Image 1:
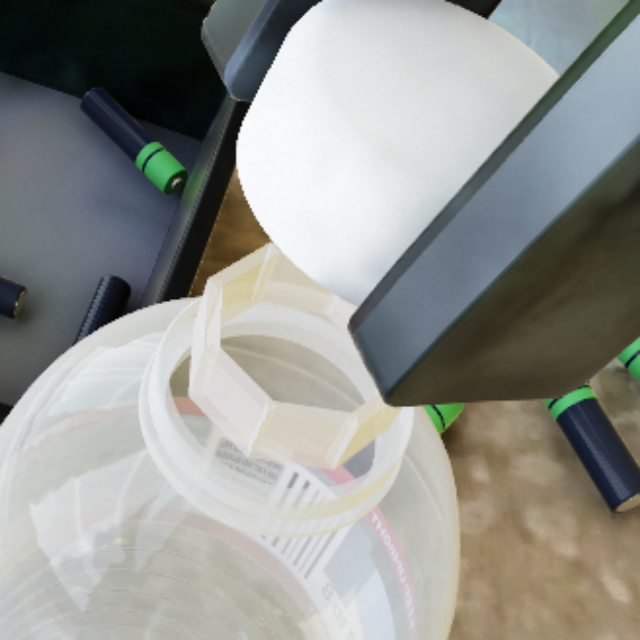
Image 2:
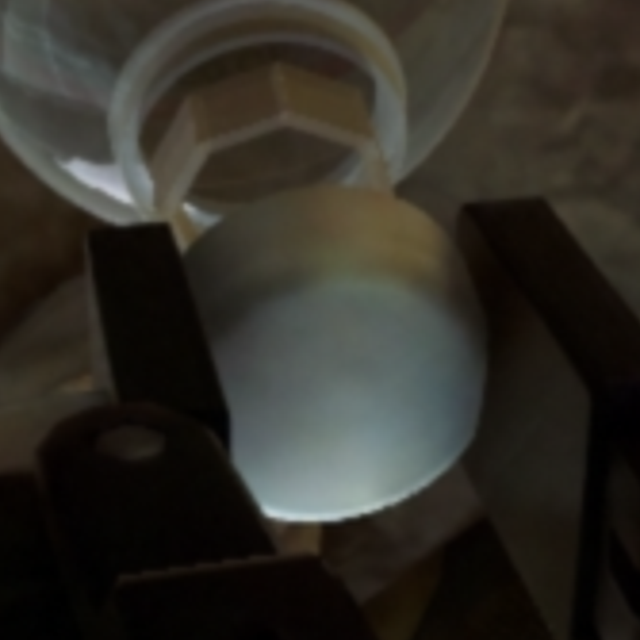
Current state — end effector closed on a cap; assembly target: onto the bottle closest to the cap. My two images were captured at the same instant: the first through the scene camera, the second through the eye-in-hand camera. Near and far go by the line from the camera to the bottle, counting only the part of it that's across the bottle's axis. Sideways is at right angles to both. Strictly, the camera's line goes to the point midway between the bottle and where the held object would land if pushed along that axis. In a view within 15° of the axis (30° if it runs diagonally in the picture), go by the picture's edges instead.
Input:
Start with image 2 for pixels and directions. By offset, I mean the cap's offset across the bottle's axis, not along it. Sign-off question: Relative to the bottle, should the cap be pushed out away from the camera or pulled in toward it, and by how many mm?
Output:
Out away from the camera, 2 mm
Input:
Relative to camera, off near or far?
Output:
Near
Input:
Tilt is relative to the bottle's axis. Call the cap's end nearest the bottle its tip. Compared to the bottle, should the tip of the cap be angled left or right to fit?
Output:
Right.
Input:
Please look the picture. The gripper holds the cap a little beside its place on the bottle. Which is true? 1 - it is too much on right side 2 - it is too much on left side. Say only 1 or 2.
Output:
1
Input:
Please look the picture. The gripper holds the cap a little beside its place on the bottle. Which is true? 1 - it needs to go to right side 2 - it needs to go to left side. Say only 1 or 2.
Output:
2
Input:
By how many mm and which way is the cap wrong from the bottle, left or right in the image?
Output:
1 mm right
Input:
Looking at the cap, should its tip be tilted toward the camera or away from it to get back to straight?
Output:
toward
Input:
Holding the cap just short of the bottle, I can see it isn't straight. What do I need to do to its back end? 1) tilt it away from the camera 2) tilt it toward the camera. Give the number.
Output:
1
